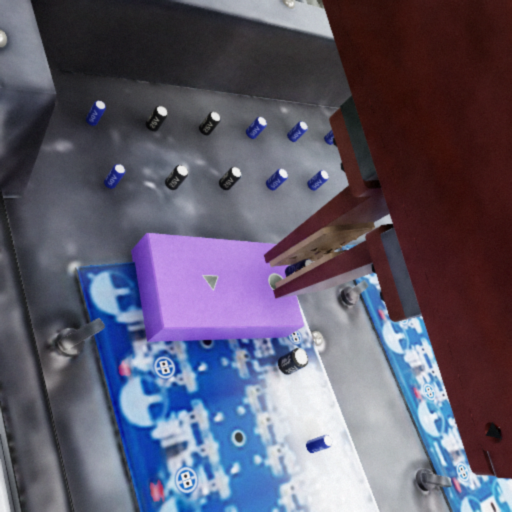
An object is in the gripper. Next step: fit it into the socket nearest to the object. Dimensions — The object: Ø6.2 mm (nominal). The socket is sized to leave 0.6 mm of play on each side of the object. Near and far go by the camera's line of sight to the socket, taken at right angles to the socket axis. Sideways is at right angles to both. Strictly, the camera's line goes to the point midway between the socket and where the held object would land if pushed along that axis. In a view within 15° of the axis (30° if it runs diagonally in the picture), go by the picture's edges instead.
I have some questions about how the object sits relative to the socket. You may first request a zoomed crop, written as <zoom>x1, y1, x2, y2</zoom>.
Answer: <zoom>230, 230, 330, 330</zoom>
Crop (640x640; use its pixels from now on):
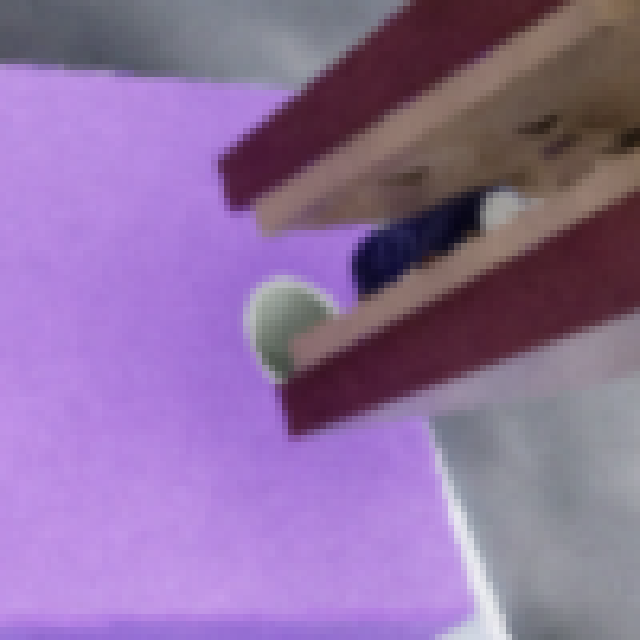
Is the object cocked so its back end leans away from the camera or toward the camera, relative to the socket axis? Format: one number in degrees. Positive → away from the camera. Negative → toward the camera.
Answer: 2
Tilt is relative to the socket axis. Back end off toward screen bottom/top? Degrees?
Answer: Toward screen bottom, 9°
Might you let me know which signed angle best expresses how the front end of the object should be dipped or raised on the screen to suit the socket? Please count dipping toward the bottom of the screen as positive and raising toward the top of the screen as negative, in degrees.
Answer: +9°
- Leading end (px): [383, 282]
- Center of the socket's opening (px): [301, 339]
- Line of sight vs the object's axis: 49 degrees
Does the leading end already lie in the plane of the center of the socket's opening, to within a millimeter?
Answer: No
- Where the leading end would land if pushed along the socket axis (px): [302, 341]
